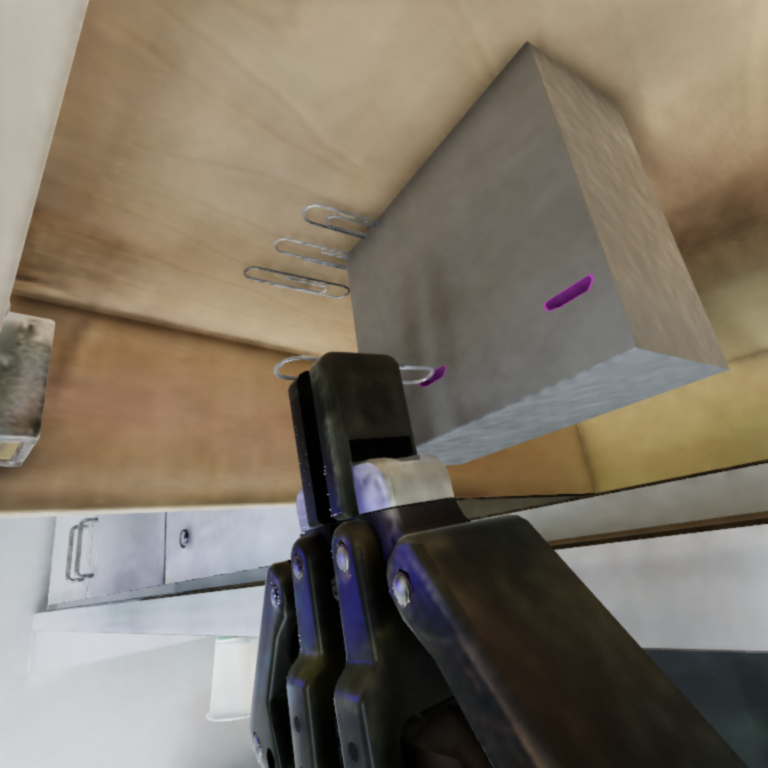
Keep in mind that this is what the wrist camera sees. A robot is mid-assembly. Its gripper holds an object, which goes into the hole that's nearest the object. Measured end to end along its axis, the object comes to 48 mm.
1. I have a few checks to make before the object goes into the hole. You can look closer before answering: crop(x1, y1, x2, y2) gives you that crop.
crop(370, 310, 470, 410)
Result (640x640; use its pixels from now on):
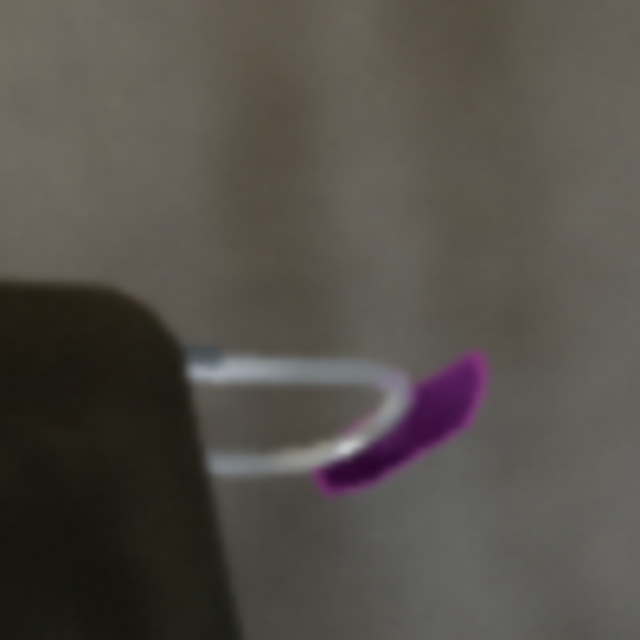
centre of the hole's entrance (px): (399,433)
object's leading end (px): (392,424)
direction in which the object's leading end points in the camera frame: [0.83, 0.02, 0.56]
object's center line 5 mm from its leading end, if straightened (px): (304,413)
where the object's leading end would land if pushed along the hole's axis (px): (406,425)
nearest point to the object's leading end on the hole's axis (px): (385,431)
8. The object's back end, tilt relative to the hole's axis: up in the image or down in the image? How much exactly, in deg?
down, 3 degrees
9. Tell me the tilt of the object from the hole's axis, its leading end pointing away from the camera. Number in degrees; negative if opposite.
1
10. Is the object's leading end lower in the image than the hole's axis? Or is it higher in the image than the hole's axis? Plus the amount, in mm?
higher, 0.4 mm
